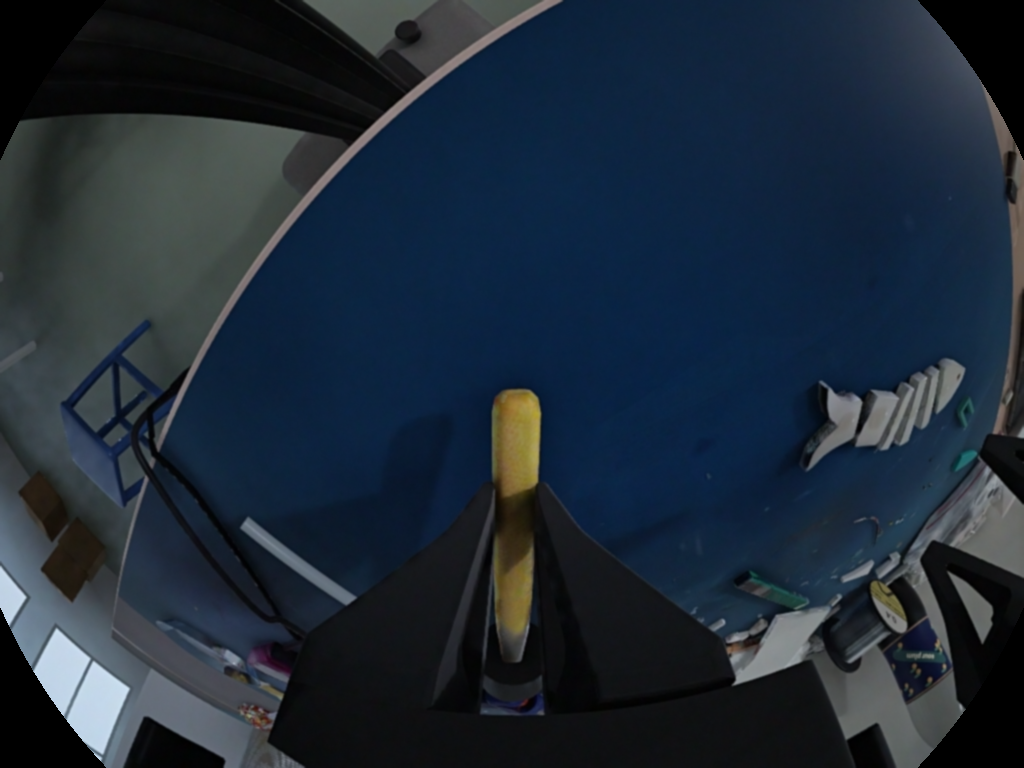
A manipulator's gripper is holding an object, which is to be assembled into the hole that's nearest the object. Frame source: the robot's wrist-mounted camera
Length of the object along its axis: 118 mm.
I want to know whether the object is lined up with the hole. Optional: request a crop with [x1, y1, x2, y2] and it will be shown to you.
[460, 590, 570, 700]
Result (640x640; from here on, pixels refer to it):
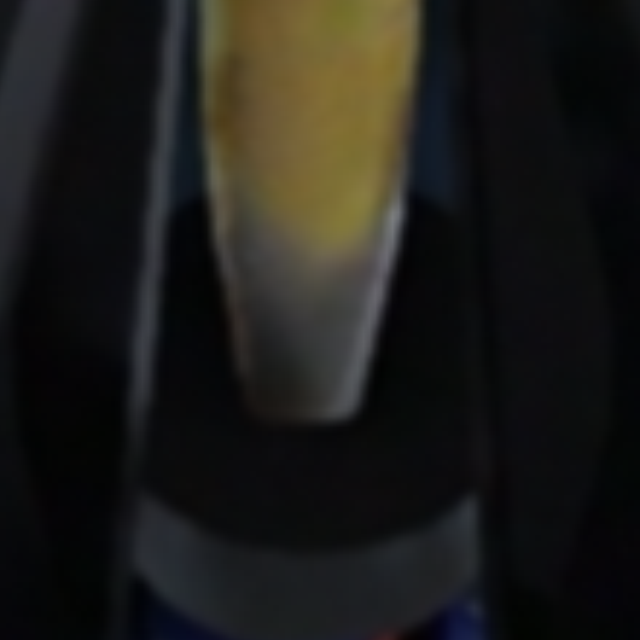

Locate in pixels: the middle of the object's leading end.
[302, 401]

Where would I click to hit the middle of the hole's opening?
[311, 354]

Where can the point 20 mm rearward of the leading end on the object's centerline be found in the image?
[305, 246]

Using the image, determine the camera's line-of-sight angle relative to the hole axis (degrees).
22

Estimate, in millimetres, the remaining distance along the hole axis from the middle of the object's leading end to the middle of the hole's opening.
2 mm

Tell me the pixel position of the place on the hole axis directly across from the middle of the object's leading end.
[311, 346]

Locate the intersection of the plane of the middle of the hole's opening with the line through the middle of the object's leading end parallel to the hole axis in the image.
[302, 408]

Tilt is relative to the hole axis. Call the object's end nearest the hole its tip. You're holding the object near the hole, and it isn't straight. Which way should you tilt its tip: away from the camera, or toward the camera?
away

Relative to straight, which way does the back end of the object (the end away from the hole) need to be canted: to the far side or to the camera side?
Camera side

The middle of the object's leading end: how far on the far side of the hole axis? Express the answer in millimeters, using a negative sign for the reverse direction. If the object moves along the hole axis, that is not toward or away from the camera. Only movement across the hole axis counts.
-5

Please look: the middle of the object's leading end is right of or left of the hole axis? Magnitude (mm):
1 mm left
